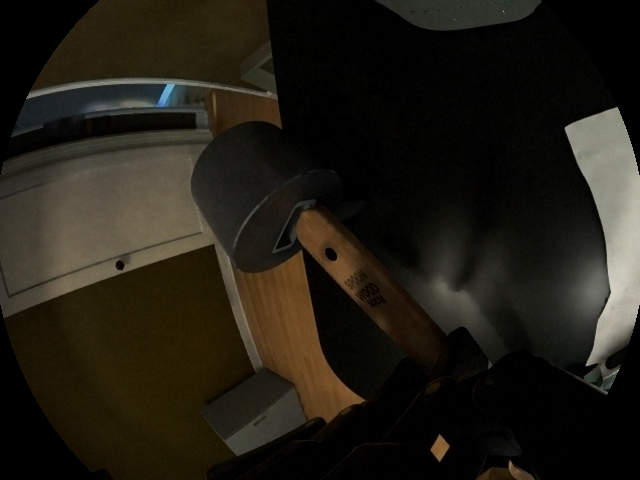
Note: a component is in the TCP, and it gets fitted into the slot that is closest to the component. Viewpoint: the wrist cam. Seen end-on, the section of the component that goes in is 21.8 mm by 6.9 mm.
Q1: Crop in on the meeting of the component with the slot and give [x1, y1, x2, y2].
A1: [220, 150, 490, 420]
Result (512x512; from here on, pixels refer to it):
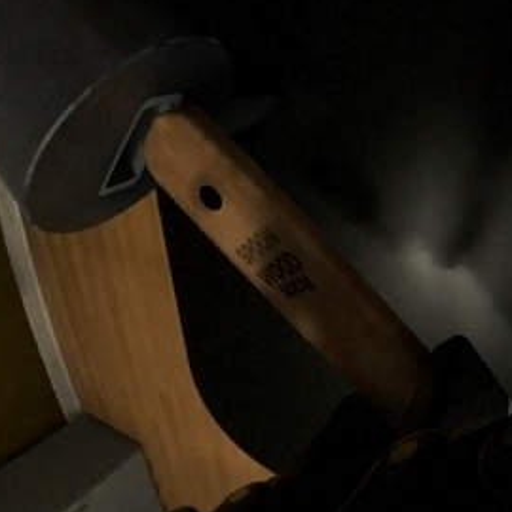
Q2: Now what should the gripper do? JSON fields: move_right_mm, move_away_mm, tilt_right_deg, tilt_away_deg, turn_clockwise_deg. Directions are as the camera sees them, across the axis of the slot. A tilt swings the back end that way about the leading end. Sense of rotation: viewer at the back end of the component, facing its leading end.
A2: {"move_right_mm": -6.6, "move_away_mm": 4.1, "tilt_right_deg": 1, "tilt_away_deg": -6, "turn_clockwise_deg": 12}
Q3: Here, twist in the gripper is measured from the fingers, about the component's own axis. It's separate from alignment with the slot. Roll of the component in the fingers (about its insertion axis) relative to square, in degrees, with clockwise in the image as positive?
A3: -13°
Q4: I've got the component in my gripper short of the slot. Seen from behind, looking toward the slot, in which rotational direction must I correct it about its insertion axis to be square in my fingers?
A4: Clockwise
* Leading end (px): (156,124)
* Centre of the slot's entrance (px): (138,147)
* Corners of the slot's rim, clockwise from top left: (143,107), (178,100), (135,178), (102,190)
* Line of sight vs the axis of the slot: 65°
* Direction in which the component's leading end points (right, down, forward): [-0.66, -0.72, 0.21]
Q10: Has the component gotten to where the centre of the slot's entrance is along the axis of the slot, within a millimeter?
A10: Yes
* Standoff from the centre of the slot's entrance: 0.7 mm
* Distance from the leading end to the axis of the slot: 7.8 mm
